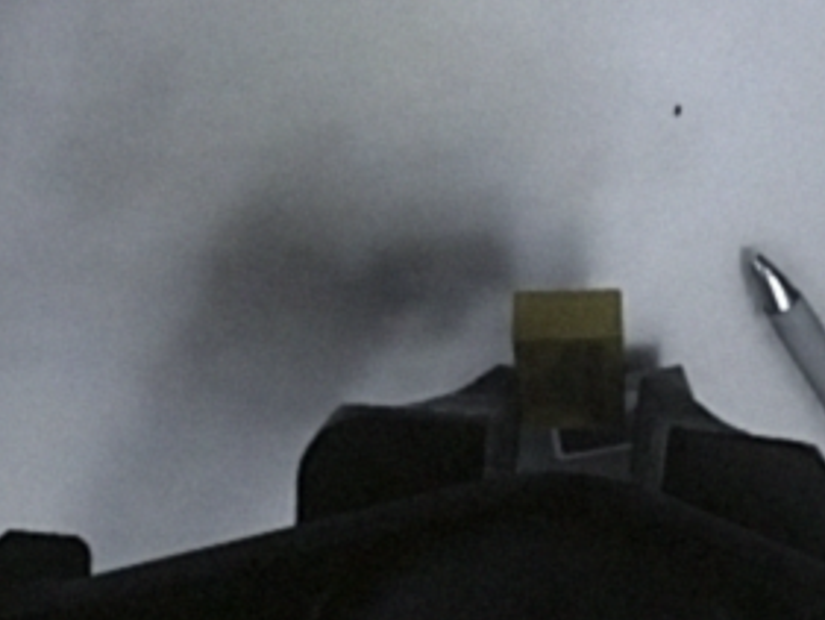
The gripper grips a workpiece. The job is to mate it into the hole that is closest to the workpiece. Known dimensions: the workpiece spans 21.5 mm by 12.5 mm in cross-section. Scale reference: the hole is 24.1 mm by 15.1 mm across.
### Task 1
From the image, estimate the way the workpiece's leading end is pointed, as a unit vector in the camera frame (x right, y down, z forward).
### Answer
[0.03, 0.68, 0.73]
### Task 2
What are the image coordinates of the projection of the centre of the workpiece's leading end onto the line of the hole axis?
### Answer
(605, 369)
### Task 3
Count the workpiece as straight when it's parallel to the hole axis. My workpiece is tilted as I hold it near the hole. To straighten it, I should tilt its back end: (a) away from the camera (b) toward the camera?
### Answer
a
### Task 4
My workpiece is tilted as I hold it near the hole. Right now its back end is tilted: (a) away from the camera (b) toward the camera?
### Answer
b
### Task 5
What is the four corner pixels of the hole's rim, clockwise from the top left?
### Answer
(552, 407), (648, 391), (663, 438), (562, 455)
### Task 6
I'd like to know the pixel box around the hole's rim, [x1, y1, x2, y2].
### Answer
[552, 391, 663, 455]
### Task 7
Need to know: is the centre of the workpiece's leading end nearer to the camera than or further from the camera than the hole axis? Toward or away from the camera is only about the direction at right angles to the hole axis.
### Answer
Nearer
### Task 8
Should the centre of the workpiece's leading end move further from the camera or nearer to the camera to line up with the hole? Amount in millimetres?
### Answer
Further, 10 mm
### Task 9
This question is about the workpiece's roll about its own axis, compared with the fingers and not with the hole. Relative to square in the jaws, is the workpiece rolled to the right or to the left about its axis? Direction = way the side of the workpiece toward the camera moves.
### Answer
Right
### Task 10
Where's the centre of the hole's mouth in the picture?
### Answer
(606, 422)
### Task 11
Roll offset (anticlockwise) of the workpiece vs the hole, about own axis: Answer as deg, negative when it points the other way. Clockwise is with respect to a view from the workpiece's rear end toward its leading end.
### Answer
-9
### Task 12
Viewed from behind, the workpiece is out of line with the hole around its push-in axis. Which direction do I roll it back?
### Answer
Counterclockwise
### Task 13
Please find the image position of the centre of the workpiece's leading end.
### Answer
(574, 405)
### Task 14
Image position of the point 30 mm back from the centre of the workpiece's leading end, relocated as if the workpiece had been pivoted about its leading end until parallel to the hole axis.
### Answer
(568, 302)
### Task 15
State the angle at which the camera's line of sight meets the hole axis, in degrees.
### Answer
41°
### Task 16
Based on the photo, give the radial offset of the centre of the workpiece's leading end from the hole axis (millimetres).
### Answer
13 mm
